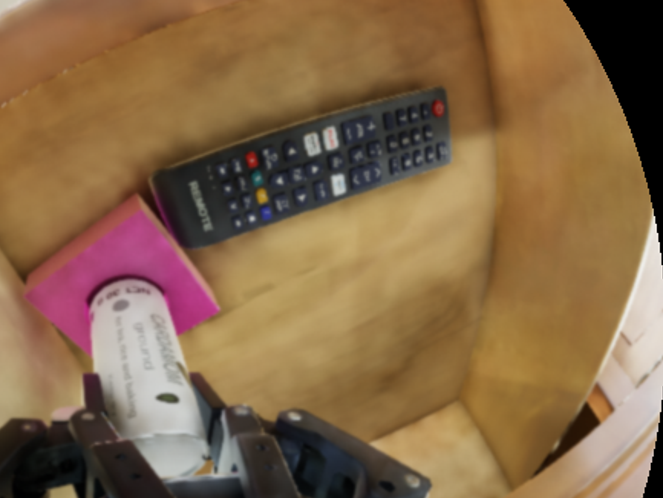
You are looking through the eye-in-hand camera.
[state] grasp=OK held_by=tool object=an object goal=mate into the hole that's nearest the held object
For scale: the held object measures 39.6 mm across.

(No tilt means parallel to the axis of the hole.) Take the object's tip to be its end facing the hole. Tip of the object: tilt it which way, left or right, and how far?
3° to the right
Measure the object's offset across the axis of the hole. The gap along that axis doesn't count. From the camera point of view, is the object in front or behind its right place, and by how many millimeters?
In front, 2.2 mm
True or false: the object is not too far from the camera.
True
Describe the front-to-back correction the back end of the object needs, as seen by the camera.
Leaning toward the camera
